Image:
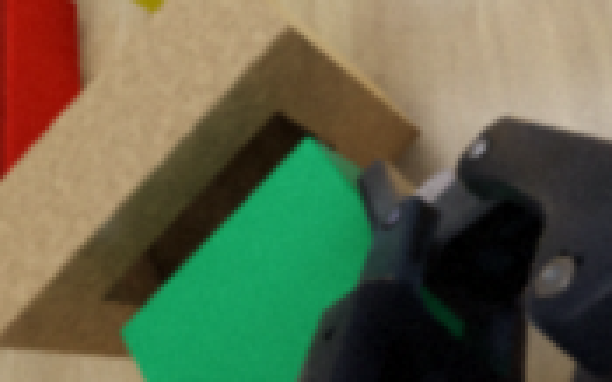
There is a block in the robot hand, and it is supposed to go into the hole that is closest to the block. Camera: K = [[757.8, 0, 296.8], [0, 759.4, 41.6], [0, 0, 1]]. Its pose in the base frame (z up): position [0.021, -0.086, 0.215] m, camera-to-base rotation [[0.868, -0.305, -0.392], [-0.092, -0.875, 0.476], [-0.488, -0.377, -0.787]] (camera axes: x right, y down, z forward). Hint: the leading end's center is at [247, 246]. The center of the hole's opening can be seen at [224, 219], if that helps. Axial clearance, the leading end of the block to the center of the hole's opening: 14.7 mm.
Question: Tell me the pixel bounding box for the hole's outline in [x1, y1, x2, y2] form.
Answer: [99, 110, 336, 313]
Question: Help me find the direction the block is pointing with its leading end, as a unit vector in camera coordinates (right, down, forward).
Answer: [-0.55, -0.58, 0.60]
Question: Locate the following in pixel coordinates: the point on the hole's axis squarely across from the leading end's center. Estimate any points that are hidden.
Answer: [253, 261]
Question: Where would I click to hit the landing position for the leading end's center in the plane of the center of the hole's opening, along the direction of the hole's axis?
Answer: [218, 204]
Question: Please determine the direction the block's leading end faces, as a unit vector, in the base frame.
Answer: [-0.54, 0.84, 0.02]
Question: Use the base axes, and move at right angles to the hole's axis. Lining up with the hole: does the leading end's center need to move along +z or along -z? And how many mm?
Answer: -z, 7.0 mm
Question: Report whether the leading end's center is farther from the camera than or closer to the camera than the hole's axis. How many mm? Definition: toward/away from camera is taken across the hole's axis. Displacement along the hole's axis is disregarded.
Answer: closer, 7.9 mm
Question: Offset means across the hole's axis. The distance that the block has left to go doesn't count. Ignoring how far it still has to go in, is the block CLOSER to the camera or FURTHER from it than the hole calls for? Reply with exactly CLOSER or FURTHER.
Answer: CLOSER
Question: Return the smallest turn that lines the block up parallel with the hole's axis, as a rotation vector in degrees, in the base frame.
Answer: [-1, 0, 0]
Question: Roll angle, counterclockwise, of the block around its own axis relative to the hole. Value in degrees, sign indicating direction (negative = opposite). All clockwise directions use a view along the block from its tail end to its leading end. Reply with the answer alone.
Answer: -0.6
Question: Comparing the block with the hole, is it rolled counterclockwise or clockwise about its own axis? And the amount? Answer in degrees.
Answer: clockwise, 0.6 degrees
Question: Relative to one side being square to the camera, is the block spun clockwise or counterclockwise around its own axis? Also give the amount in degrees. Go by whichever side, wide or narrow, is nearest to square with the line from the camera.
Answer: counterclockwise, 19.0 degrees
